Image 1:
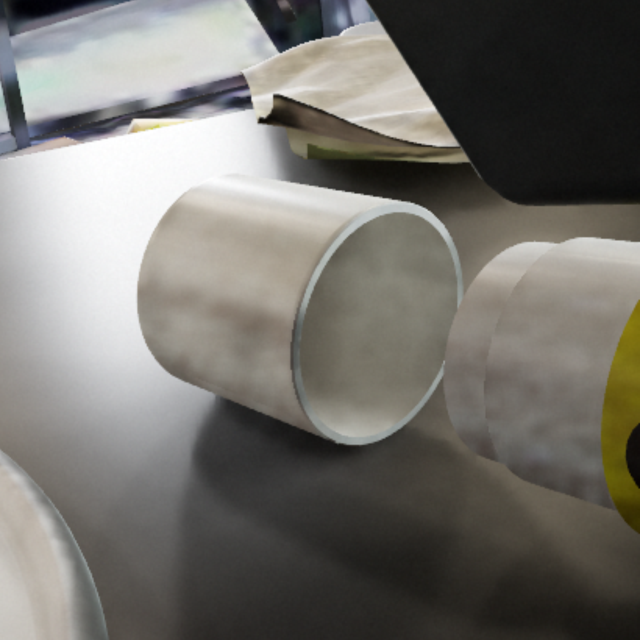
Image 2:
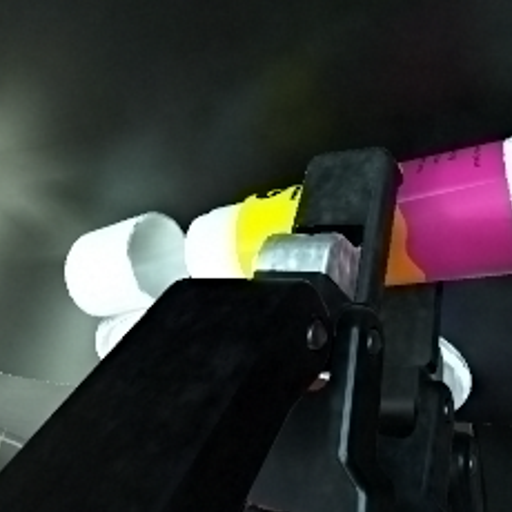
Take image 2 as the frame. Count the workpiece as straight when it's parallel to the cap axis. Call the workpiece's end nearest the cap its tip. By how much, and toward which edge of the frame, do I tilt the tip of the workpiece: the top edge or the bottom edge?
4° toward the bottom edge
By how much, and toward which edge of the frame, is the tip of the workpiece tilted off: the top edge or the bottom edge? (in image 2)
4° toward the top edge
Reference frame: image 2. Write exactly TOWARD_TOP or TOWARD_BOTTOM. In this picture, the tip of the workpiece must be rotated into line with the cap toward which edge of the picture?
TOWARD_BOTTOM
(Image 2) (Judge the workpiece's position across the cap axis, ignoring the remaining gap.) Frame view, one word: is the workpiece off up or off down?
down
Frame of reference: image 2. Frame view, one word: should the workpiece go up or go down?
up
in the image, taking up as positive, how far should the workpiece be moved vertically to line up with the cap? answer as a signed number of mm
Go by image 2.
+3 mm
